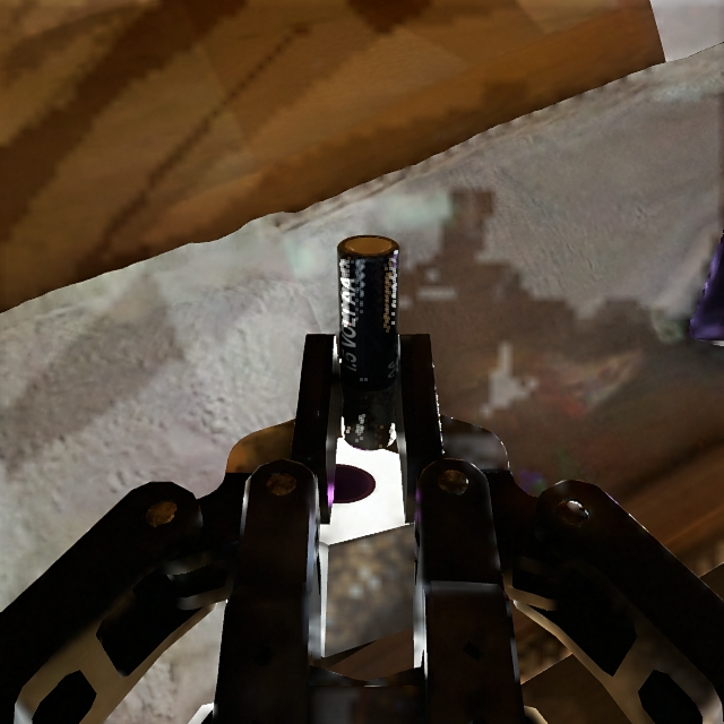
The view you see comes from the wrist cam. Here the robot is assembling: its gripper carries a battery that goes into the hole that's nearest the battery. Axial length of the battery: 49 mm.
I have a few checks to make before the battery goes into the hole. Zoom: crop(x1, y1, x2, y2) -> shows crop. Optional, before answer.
crop(190, 200, 580, 590)
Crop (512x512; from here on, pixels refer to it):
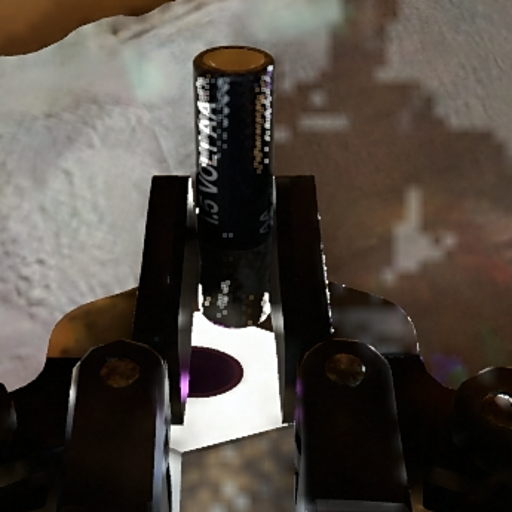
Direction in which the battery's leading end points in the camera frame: [-0.02, 0.87, 0.50]
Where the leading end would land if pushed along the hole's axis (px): (231, 368)
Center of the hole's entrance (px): (195, 370)
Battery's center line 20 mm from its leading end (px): (238, 219)
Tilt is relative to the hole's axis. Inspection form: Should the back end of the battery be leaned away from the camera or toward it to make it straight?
The back end should be leaned 10.7° away from the camera.
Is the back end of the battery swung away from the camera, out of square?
No
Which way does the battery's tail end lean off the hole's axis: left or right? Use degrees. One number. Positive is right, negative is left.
-1.3
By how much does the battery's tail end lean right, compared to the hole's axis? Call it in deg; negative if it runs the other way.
-1.3
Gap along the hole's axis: 11.7 mm
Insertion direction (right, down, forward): [-0.05, 0.94, 0.33]
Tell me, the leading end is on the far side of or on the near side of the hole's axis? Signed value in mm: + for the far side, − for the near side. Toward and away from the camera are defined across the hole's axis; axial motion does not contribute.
+1.6
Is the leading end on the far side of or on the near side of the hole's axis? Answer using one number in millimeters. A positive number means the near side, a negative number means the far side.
-1.6
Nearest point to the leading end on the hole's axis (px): (197, 314)
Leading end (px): (235, 312)
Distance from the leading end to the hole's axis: 7.0 mm
